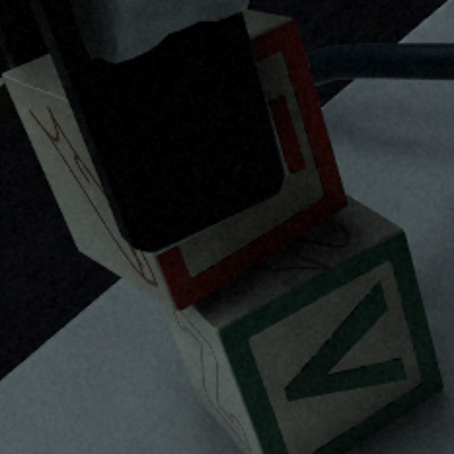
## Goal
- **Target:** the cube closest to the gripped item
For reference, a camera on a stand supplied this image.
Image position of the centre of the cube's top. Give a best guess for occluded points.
(266, 239)
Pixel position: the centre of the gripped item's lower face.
(211, 228)
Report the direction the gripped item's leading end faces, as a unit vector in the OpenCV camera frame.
[0.20, 0.87, 0.44]
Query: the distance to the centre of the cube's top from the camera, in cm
14.6 cm
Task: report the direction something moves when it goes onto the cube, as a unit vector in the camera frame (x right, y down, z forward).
[0.19, 0.87, 0.45]
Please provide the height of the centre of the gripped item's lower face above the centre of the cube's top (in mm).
1.7
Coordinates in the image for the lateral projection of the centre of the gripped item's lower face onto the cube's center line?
(263, 229)
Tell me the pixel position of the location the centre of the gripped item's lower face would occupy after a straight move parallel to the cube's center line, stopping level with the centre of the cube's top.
(214, 238)
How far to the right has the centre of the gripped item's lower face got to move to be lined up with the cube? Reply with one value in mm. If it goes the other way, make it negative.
7.0
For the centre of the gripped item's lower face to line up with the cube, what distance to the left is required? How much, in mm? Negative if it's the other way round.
-7.0
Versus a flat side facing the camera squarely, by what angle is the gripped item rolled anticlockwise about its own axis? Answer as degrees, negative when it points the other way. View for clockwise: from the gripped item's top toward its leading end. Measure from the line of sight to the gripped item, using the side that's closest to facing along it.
23
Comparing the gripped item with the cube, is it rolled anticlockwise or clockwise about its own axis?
Anticlockwise
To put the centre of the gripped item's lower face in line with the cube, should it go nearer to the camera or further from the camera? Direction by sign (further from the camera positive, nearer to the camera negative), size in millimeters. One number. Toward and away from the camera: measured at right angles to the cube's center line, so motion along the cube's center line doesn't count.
-5.5
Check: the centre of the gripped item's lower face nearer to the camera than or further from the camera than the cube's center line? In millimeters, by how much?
5.5 mm further
